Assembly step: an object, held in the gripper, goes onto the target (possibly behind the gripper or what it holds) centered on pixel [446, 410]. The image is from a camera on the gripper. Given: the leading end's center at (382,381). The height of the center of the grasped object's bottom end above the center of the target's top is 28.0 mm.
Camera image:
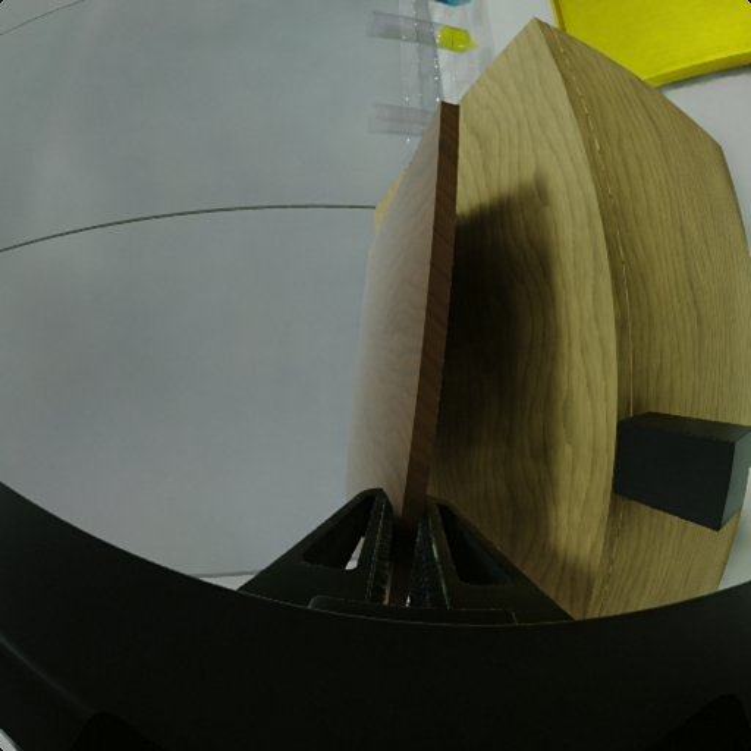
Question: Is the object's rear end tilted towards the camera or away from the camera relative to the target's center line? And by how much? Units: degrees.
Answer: Away, 6°

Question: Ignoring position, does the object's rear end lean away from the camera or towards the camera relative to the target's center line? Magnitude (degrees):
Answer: Away, 6°

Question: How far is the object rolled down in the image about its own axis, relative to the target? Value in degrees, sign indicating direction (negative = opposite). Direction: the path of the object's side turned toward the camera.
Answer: 1

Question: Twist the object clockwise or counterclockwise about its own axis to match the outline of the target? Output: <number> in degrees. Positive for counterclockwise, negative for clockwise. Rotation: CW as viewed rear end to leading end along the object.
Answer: 1

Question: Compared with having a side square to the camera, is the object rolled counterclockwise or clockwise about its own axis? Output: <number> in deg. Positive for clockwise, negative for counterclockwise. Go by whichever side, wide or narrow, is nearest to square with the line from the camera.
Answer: 4
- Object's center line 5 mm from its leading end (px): (370,380)
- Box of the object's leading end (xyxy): [352, 104, 460, 667]
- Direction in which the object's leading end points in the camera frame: [0.99, 0.10, 0.14]
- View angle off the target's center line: 64°
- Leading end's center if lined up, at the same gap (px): (385,418)
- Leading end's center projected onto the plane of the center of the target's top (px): (444,375)
